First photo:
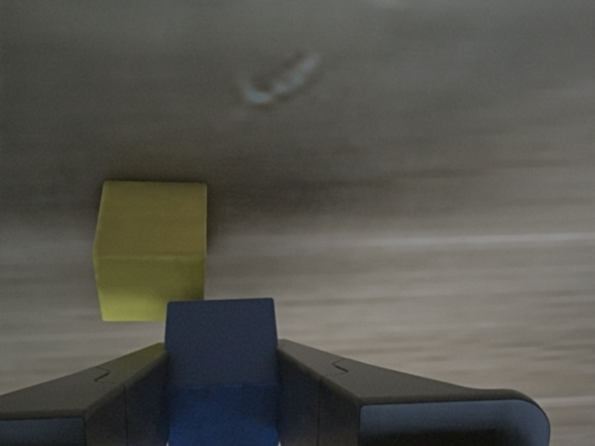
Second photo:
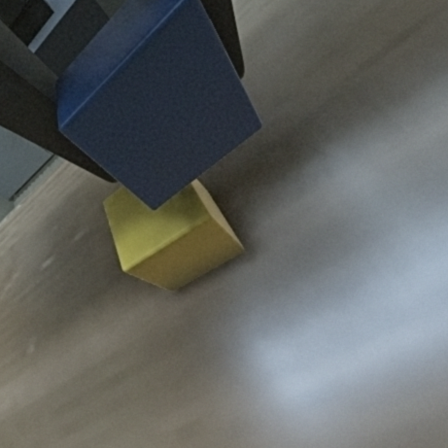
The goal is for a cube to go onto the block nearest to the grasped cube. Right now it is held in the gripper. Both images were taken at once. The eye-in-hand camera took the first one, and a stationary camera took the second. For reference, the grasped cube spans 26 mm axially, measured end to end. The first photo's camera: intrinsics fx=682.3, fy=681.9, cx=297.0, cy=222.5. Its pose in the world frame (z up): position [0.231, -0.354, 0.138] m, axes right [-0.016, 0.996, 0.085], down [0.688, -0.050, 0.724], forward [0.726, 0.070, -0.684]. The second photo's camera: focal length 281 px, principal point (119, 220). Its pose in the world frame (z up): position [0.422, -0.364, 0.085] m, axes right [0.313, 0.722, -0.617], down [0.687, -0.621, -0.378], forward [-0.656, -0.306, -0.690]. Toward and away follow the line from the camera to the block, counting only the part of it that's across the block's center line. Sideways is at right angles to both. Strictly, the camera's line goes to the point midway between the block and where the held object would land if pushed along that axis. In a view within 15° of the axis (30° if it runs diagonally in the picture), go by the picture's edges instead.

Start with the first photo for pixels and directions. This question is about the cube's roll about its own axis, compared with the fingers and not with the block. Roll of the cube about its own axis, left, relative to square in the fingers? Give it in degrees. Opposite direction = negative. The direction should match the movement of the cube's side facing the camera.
1
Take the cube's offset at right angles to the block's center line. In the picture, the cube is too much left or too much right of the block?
Too much right
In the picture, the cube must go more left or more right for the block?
More left
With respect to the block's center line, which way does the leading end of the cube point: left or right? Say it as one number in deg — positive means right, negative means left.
0
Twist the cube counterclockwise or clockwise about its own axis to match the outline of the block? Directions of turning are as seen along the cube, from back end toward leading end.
clockwise
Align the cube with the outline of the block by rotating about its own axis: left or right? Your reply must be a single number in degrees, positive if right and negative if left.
3
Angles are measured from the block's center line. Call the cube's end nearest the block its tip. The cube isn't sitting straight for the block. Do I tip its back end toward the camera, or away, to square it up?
Away
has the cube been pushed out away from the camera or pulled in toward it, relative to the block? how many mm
pushed out away from the camera, 1.1 mm
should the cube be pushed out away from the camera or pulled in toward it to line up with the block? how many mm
pulled in toward the camera, 1.1 mm
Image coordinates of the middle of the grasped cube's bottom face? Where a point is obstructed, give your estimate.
(222, 332)
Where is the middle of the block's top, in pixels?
(151, 291)
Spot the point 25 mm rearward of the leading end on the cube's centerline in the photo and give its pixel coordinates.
(223, 416)
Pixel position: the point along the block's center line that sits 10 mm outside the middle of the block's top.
(148, 323)
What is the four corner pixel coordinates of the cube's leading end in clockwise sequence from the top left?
(166, 299), (273, 295), (271, 361), (173, 366)
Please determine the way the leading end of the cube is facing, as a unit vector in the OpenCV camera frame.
[-0.10, -0.62, 0.78]
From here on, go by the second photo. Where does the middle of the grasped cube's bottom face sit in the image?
(182, 145)
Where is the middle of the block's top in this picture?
(146, 207)
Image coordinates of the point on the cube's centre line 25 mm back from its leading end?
(107, 52)
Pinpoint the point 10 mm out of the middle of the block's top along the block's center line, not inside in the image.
(124, 191)
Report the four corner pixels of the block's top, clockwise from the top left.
(101, 201), (169, 146), (211, 216), (121, 273)
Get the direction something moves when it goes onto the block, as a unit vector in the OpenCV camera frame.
[0.62, 0.38, 0.69]
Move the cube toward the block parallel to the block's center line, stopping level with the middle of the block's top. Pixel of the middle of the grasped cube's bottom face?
(204, 171)
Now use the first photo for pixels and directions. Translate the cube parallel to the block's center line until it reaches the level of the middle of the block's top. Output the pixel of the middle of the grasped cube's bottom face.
(221, 295)
